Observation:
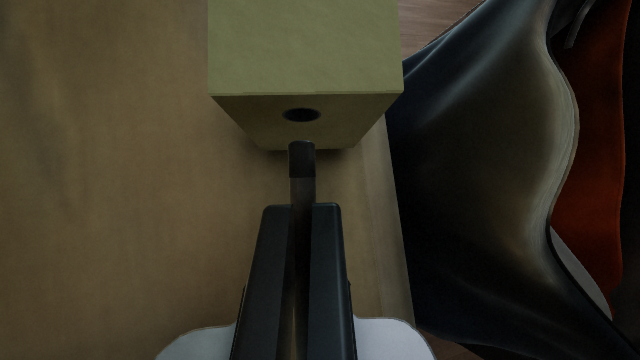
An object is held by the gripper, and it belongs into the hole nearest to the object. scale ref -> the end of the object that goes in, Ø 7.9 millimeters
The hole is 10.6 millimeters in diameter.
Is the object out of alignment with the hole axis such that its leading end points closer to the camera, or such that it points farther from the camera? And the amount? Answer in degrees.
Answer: closer, 8°
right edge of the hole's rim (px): (319, 115)
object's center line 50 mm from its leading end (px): (306, 308)

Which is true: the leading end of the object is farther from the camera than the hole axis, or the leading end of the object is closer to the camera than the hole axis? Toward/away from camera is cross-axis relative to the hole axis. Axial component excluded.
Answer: closer
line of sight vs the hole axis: 69°
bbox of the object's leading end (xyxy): [287, 139, 314, 143]
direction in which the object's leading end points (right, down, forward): [-0.03, -1.00, -0.05]
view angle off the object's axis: 83°
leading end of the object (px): (301, 141)
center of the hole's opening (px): (301, 115)
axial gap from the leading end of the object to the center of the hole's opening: 9 mm
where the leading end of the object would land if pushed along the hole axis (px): (300, 111)
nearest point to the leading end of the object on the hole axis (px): (302, 144)
